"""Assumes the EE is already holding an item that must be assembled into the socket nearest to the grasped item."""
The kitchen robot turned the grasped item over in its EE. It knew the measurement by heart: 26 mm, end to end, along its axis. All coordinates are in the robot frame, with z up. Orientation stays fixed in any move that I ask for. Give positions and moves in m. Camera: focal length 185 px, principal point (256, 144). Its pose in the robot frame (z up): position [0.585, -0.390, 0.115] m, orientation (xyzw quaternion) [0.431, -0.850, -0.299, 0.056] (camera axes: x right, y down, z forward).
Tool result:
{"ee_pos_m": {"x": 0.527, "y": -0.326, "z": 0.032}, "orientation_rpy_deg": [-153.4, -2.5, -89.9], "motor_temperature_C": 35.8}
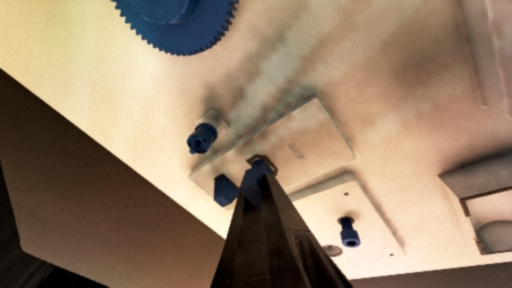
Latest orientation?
[-153.4, -2.5, -89.9]
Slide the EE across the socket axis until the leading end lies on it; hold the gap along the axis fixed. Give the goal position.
{"x": 0.526, "y": -0.324, "z": 0.032}
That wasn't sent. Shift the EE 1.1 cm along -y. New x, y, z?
{"x": 0.527, "y": -0.337, "z": 0.032}
